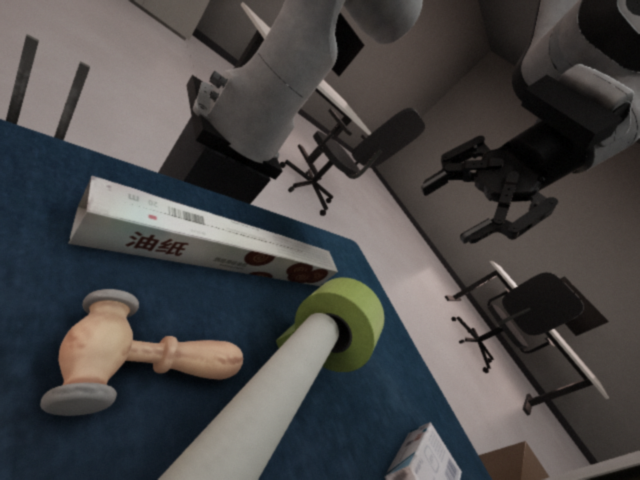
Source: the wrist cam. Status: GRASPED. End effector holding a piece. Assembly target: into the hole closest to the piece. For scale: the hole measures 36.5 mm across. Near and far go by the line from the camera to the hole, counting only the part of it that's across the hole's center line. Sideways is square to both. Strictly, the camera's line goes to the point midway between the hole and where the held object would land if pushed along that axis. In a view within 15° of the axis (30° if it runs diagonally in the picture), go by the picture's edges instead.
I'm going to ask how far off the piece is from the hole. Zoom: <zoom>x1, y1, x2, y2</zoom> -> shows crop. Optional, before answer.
<zoom>230, 250, 370, 390</zoom>
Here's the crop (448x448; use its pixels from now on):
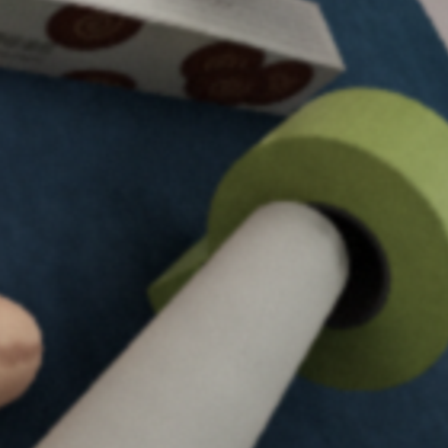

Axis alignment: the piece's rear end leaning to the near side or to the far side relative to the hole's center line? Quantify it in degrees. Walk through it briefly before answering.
Leading end at [292, 257]
50 mm back along its center line: [228, 343]
If it were straight, that would be at [213, 350]
The difference has a component of 14.4 px to the near side
At about 3.05 px/mm, that's 14.4 / 3.05 = 4.7 mm
Its rear end leans asin(4.7 / 50) = 5° that way, so its leading end points to the far side
So: 5 degrees to the near side

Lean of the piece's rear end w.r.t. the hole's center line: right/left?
Right

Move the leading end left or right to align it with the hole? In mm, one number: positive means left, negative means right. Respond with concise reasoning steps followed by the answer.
Leading end at [292, 257], hole at [326, 266]
Gap along the axis ≈ 3.1 mm
Pushed straight in, it lands at [296, 252]
Its miss has a component of 32.1 px left
Scale that way ≈ 3.35 px/mm
Offset = 32.1 / 3.35 = 9.6 mm
So: -9.6

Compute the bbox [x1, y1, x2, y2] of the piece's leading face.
[237, 201, 348, 312]

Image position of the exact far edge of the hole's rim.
[295, 303]

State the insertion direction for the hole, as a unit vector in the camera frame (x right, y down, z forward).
[0.40, -0.18, 0.90]
